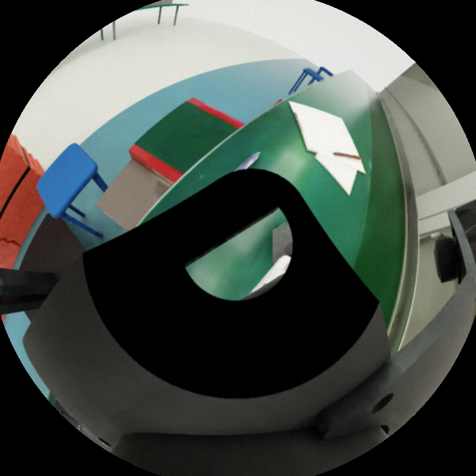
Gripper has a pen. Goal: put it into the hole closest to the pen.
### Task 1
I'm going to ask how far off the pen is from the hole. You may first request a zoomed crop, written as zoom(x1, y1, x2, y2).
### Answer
zoom(240, 220, 340, 320)
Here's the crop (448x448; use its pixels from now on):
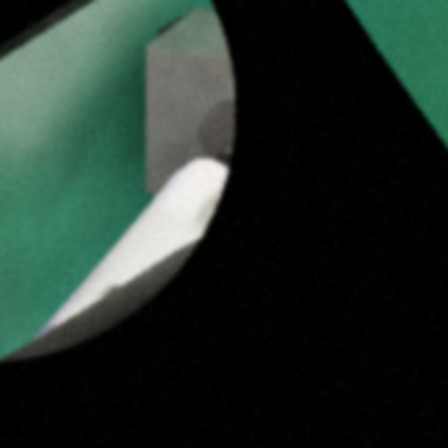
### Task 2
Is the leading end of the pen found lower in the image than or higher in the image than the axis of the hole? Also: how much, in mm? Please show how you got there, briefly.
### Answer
Leading end at (231, 154), hole at (234, 136)
Gap along the axis ≈ 1.4 mm
Pushed straight in, it lands at (232, 152)
Its miss has a component of 16.2 px down in the image
Scale that way ≈ 3.54 px/mm
Offset = 16.2 / 3.54 = 4.6 mm
Answer: lower, 4.6 mm
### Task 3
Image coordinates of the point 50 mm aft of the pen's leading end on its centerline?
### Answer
(160, 254)
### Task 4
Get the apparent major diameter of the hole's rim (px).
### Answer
77 px
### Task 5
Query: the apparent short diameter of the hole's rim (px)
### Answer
68 px
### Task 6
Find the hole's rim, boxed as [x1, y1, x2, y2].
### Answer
[198, 99, 271, 171]
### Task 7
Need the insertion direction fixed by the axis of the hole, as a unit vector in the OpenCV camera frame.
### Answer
[0.54, -0.32, 0.78]
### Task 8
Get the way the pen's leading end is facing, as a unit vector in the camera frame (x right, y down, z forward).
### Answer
[0.54, -0.33, 0.78]
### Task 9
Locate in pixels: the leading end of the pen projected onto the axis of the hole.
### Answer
(232, 138)
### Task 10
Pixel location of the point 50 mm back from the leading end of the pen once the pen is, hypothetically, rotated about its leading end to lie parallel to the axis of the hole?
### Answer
(160, 253)
